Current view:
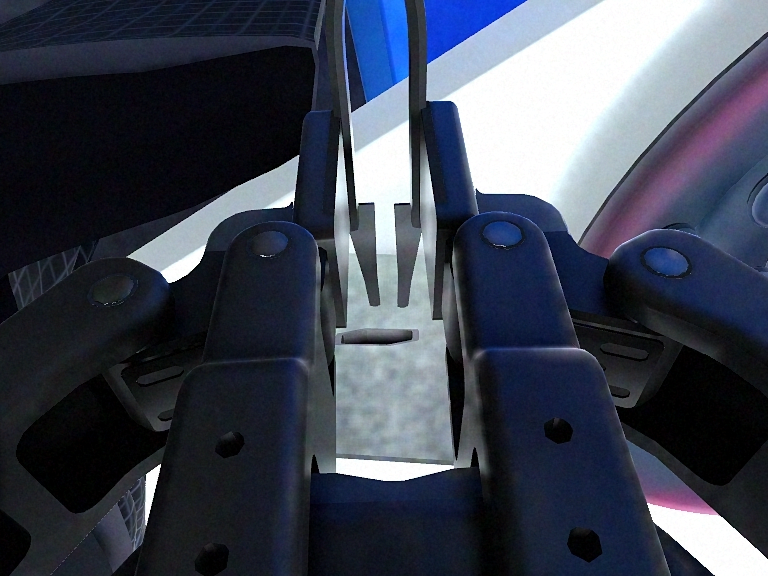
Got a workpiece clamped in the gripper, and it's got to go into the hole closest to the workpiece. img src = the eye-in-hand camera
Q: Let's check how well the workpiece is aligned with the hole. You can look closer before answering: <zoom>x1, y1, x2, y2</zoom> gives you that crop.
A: <zoom>280, 150, 550, 420</zoom>
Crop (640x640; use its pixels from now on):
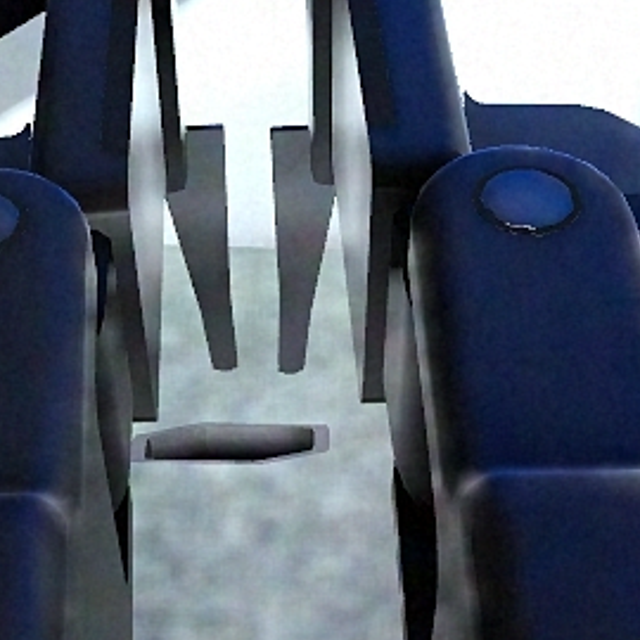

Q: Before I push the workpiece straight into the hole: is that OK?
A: Not yet. Shift the workpiece 3.2 mm to the left and 3.8 mm toward the viewer. Then slide it straight in.

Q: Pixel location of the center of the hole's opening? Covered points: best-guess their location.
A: [229, 443]

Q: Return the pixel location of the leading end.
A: [258, 370]

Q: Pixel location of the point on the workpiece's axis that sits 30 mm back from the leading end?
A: [245, 106]

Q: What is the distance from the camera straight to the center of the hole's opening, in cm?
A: 13.3 cm

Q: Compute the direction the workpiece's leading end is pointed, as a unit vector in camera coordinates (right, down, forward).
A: [0.04, 0.78, 0.62]

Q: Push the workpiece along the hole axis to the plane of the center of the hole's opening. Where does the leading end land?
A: [259, 416]
